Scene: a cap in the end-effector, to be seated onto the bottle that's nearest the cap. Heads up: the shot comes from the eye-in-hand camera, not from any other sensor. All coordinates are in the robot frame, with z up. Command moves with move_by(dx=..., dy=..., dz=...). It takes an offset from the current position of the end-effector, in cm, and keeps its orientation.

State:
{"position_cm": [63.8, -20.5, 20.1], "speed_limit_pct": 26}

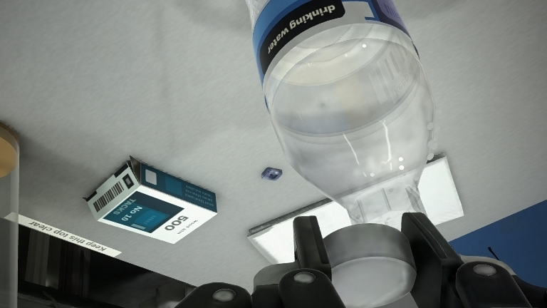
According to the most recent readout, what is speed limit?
26%
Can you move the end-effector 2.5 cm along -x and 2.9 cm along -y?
move_by(dx=-2.5, dy=-2.9, dz=0.0)
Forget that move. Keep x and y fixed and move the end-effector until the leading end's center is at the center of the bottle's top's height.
move_by(dx=0.0, dy=0.0, dz=-0.9)
